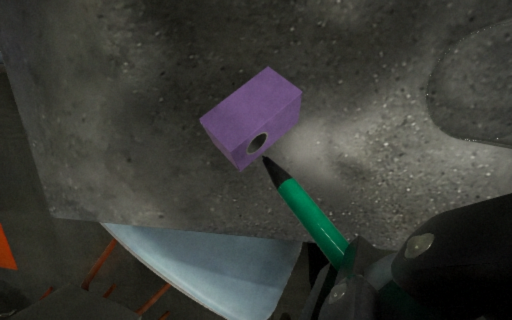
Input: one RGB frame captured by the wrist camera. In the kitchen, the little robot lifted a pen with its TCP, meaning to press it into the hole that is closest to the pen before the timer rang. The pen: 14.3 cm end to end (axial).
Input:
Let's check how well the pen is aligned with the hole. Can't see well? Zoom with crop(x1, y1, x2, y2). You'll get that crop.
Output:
crop(210, 110, 320, 220)
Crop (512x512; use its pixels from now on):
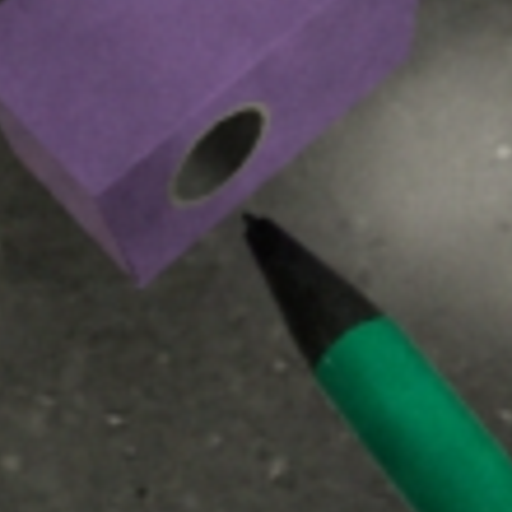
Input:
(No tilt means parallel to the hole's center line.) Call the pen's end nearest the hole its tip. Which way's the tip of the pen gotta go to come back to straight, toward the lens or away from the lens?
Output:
Toward
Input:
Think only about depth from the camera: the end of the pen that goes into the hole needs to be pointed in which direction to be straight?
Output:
Toward the camera
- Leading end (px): [246, 214]
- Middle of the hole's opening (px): [219, 155]
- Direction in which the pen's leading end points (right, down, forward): [-0.47, -0.63, 0.62]
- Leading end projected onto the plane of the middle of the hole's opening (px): [202, 172]
